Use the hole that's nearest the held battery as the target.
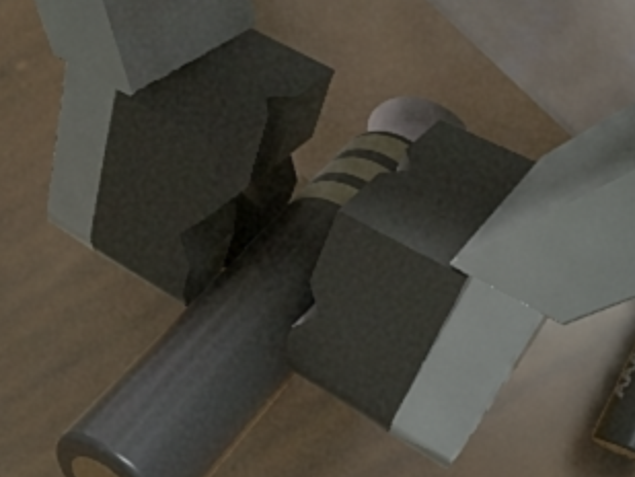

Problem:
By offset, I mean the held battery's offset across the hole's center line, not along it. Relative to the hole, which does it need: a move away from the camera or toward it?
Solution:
away
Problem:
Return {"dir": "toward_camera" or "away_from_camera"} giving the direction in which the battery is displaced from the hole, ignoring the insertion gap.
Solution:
{"dir": "toward_camera"}
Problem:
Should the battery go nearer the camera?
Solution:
No
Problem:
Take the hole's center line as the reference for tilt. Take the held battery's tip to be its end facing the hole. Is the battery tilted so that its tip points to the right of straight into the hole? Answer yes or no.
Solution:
yes
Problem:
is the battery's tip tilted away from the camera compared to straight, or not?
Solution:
yes
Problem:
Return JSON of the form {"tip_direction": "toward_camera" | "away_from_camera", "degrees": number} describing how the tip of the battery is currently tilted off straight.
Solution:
{"tip_direction": "away_from_camera", "degrees": 6.3}
